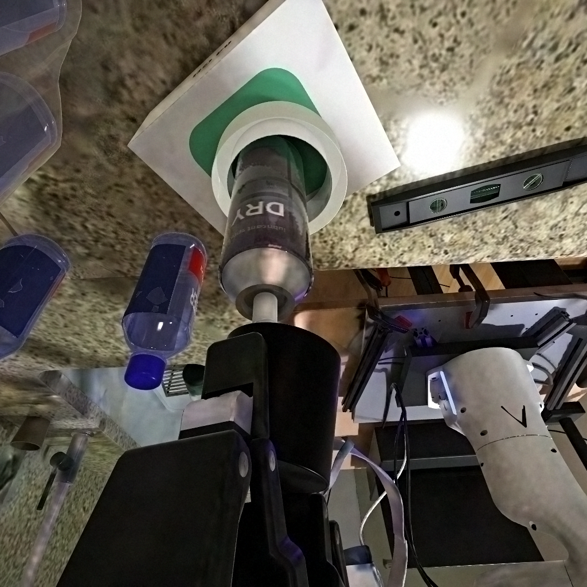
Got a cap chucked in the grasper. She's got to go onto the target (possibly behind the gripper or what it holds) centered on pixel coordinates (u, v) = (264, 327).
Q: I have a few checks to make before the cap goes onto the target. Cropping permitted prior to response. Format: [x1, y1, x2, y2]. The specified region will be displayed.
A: [230, 270, 400, 440]
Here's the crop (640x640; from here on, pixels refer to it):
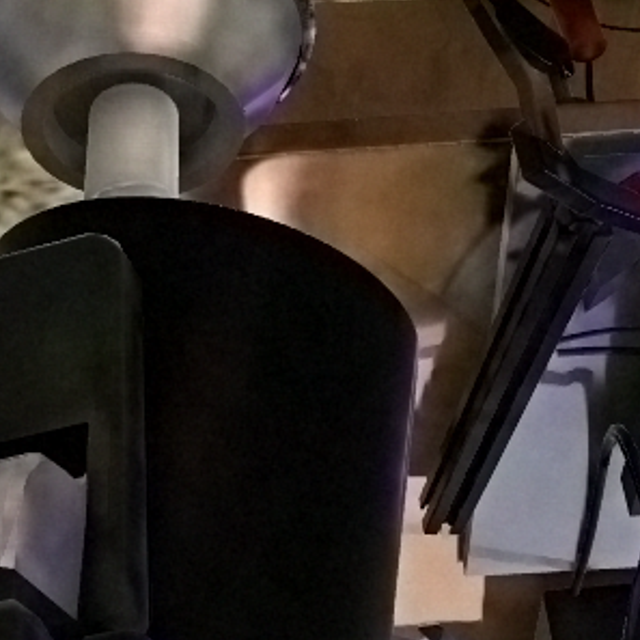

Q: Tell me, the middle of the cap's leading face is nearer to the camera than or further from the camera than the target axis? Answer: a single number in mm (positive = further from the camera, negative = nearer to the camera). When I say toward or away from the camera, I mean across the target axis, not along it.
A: -2

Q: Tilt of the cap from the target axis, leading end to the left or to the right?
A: right

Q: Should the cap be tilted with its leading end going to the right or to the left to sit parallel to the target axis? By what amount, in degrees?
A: 12° left

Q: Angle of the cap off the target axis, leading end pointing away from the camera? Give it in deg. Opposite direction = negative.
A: -3

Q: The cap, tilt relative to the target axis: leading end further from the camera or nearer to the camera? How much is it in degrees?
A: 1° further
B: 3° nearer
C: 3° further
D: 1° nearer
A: B

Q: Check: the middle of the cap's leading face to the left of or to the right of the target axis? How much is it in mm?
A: 8 mm right

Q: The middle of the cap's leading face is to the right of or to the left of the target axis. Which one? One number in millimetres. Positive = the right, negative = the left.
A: 8
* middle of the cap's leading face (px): (198, 326)
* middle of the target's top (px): (130, 214)
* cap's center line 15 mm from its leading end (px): (171, 445)
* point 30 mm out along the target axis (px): (122, 431)
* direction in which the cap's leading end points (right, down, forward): [0.18, -0.75, 0.64]
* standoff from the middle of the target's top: 17 mm
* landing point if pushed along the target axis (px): (197, 206)
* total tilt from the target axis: 12°
